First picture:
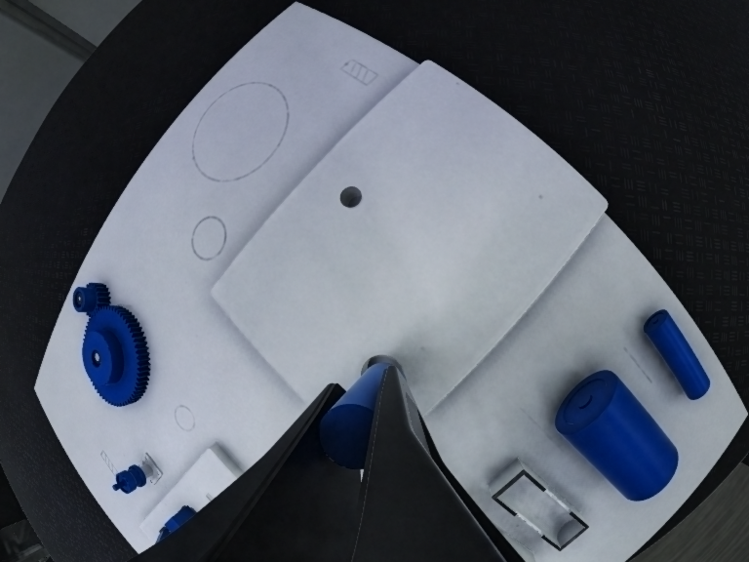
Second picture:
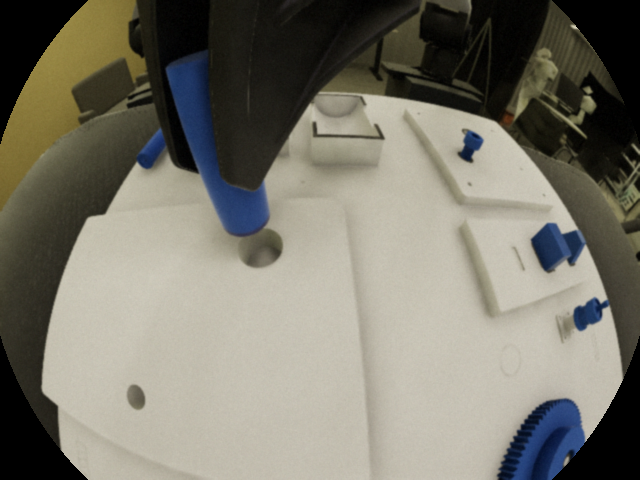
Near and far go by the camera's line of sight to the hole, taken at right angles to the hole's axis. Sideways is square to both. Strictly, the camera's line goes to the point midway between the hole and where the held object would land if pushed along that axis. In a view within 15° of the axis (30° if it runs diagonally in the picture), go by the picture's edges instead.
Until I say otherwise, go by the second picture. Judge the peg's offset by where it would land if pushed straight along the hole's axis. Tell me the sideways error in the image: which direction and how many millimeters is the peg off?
Left, 1.2 mm
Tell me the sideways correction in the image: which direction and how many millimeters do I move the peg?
Right, 1.2 mm
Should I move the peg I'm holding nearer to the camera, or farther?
I should move it nearer.
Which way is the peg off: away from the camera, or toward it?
away
